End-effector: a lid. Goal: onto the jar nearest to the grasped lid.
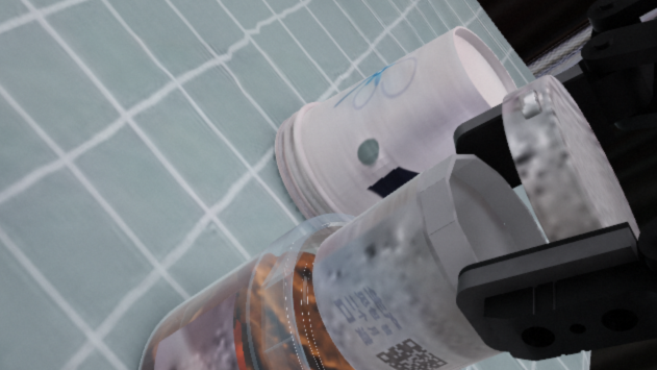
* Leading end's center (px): [557, 199]
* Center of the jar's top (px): [507, 236]
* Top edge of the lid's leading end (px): [508, 94]
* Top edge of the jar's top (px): [458, 152]
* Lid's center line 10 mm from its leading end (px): [598, 181]
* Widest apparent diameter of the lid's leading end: 235 px
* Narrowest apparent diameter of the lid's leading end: 47 px
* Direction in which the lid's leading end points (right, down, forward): [-0.80, 0.40, 0.46]
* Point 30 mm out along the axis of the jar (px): [618, 177]
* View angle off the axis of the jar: 68.8°
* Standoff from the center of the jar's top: 16.1 mm
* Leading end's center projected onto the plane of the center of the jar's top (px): [500, 230]
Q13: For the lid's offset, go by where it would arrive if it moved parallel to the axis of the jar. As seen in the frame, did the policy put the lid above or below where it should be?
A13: Above
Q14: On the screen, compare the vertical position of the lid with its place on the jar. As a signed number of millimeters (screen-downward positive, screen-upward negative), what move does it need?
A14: +2.2 mm
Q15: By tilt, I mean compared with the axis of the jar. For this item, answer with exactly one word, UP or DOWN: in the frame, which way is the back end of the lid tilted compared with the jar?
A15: DOWN
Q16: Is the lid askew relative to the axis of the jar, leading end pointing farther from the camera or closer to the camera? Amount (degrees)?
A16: 5.7° closer
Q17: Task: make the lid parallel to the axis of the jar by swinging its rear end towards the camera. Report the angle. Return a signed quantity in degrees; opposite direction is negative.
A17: 5.7
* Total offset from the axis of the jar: 3.1 mm
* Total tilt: 8.2°
